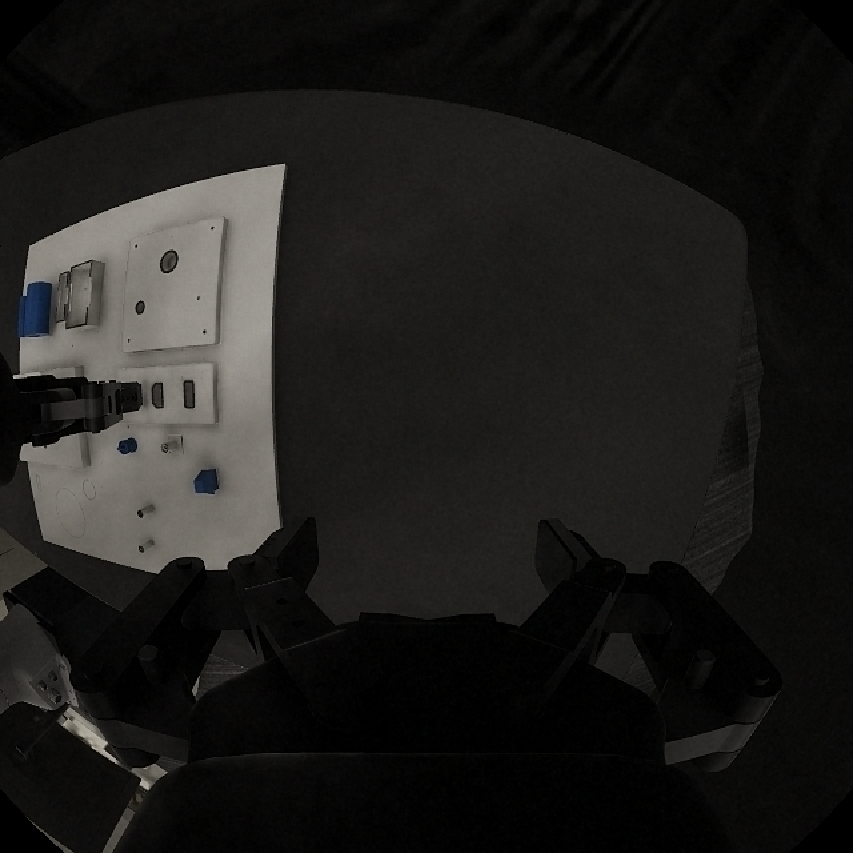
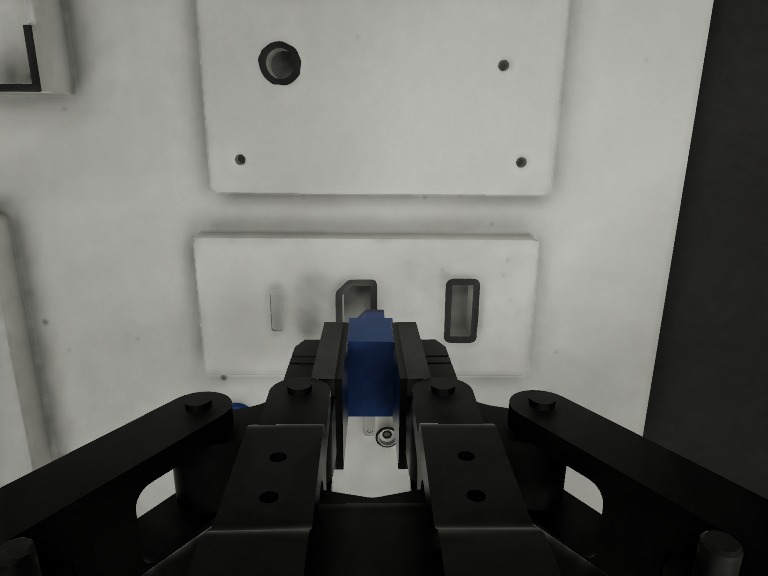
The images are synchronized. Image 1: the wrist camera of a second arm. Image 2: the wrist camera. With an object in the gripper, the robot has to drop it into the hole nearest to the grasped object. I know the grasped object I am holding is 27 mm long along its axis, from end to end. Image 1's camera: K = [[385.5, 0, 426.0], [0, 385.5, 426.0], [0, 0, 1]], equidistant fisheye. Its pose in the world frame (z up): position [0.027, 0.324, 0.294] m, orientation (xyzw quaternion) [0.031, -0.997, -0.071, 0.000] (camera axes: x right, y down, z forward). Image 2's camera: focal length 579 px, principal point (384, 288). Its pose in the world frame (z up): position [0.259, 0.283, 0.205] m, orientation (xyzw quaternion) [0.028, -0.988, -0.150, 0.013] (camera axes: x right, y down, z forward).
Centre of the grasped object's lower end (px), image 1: (138, 394)
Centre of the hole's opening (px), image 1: (157, 395)
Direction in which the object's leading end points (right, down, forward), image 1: [0.00, -0.16, 0.99]
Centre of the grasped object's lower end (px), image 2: (370, 337)
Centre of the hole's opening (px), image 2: (356, 311)
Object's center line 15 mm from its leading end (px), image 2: (370, 359)
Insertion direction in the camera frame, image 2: [-0.02, -0.30, 0.95]
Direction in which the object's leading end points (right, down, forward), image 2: [-0.02, -0.32, 0.95]
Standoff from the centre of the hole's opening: 31.1 mm
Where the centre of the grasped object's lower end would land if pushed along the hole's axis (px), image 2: (370, 303)
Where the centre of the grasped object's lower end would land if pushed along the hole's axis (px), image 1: (161, 391)
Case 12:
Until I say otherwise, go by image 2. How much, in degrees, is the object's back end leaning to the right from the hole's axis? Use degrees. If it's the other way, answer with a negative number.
0.5
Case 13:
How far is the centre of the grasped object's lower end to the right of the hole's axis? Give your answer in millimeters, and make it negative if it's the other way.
4.8
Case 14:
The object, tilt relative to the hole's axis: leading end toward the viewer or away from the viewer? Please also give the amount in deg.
Toward, 1.3°
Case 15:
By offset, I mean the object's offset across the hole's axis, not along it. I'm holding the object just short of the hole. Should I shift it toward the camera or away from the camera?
I should shift it away from the camera.
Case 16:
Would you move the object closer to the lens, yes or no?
No
